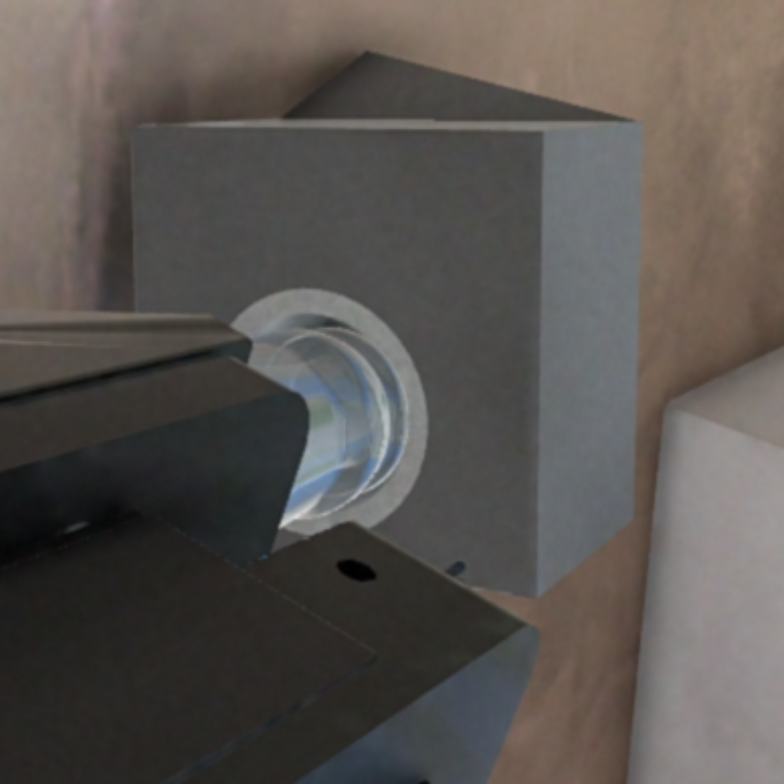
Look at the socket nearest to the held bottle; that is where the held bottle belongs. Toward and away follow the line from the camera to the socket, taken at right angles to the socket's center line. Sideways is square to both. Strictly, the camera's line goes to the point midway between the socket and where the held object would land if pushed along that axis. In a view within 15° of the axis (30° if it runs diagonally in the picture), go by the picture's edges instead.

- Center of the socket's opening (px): [312, 414]
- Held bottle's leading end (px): [342, 409]
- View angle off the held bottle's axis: 34°
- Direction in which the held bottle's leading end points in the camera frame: [0.52, -0.11, 0.85]
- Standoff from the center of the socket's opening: 13.7 mm
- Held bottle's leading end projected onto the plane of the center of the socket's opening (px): [380, 394]

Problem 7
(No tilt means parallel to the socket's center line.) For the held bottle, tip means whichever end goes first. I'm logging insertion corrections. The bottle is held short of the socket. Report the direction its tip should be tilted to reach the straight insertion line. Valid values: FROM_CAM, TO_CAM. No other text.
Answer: FROM_CAM

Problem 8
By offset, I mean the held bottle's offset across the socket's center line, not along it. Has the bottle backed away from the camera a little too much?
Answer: No

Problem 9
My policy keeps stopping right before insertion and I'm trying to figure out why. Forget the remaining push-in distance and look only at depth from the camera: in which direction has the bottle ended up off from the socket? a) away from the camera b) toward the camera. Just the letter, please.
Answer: b

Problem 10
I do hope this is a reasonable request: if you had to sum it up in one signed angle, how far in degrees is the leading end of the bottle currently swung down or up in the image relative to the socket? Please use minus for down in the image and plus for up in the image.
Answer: -3°
